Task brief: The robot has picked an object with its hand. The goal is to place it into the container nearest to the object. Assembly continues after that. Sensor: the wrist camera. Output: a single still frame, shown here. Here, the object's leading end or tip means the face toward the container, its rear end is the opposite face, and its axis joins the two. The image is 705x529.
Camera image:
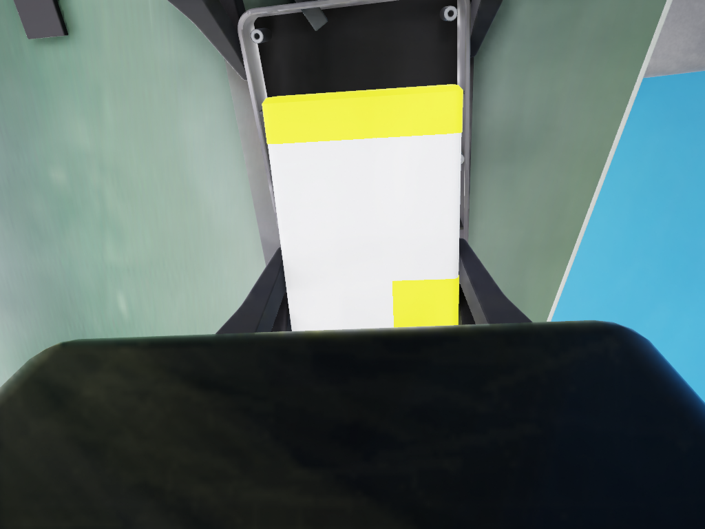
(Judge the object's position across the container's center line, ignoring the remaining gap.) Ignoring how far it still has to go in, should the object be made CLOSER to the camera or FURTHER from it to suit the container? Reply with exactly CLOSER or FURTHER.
FURTHER
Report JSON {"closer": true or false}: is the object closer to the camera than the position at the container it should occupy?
{"closer": true}
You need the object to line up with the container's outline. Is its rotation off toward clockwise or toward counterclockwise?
It's off toward clockwise.
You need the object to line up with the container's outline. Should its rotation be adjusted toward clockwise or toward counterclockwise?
It should be adjusted toward counterclockwise.
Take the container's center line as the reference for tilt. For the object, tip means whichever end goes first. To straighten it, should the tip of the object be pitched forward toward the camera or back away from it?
The tip should be pitched forward toward the camera.
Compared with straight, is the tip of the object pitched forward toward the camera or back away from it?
The tip is pitched back away from the camera.
